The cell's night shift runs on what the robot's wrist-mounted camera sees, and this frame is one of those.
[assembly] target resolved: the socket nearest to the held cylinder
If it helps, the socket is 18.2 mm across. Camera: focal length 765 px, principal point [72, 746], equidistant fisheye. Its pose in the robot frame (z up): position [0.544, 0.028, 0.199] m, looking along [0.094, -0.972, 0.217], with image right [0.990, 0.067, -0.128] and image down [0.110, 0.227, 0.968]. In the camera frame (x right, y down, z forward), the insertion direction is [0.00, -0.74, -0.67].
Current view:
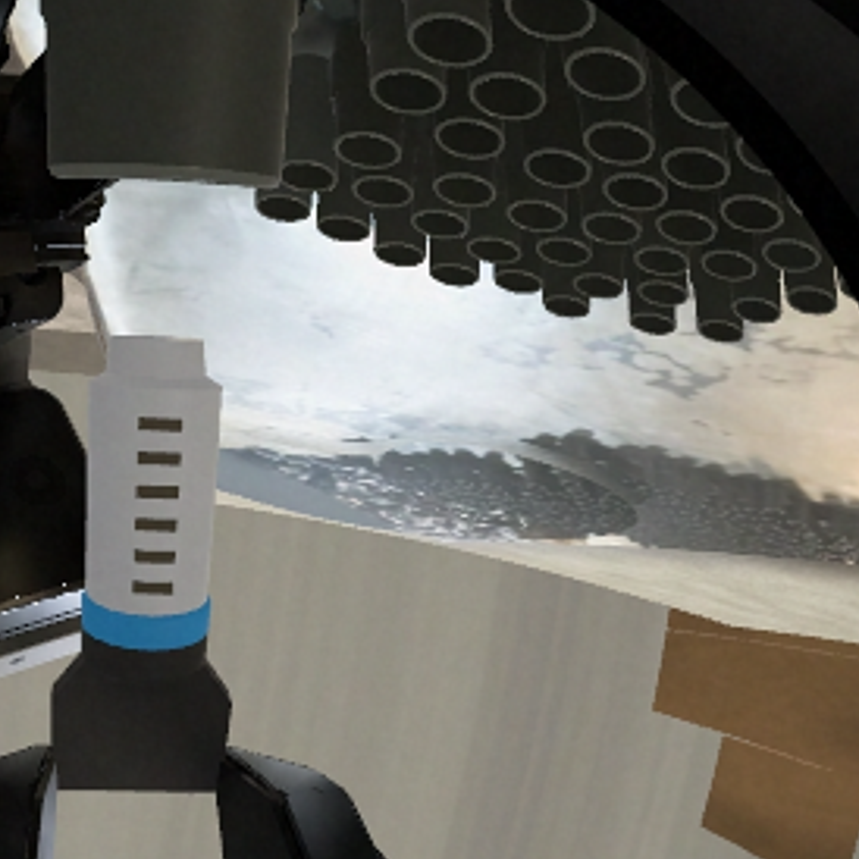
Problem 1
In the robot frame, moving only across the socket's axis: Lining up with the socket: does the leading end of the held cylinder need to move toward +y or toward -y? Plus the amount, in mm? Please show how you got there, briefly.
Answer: Move to the right ≈ 0.2 mm, along [0.98, 0.16, -0.08]
Move further from the camera ≈ -8.3 mm, along [0.10, -0.86, -0.50]
y: 0.2 × 0.16 + -8.3 × -0.86 = 7.2 mm
Answer: 7.2 mm +y

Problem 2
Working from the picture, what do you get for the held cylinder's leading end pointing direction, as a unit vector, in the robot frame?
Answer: [-0.14, 0.34, -0.93]

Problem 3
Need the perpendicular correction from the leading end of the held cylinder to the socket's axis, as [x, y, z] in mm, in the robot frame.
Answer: [-0.6, 7.2, 4.1]

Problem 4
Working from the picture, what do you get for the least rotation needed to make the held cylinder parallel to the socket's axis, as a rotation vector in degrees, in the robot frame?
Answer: [9, 1, -1]

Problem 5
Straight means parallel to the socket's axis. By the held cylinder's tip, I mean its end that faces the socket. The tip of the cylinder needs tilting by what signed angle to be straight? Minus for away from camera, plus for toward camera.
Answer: +9°

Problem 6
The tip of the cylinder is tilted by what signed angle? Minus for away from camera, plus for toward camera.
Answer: -9°

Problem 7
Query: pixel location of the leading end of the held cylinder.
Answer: [157, 337]

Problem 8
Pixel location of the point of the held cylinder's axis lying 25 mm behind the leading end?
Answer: [148, 552]

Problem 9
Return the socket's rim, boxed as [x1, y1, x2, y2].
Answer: [62, 175, 267, 186]

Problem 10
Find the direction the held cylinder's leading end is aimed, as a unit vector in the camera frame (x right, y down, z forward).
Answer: [0.00, -0.84, -0.55]

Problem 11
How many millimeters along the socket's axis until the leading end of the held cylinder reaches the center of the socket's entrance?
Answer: 17.6 mm

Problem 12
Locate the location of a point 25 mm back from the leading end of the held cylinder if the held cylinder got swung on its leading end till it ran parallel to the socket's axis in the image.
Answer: [147, 540]

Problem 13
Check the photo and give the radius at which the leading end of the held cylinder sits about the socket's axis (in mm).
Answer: 8.3
